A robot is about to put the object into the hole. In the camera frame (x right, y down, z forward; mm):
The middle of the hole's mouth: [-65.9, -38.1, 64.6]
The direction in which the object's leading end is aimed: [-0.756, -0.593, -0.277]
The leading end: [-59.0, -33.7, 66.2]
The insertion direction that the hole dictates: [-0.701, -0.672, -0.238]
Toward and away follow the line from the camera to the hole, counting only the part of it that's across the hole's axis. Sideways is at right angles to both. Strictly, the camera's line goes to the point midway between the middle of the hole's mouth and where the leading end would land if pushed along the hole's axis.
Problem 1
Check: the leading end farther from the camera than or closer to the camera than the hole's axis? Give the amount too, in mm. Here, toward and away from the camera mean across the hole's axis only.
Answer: closer, 1 mm
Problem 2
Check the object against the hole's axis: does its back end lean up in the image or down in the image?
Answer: up
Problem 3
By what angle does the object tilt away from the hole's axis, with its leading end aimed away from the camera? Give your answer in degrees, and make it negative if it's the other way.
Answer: -1
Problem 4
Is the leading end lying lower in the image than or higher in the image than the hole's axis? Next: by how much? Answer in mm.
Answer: higher, 2 mm
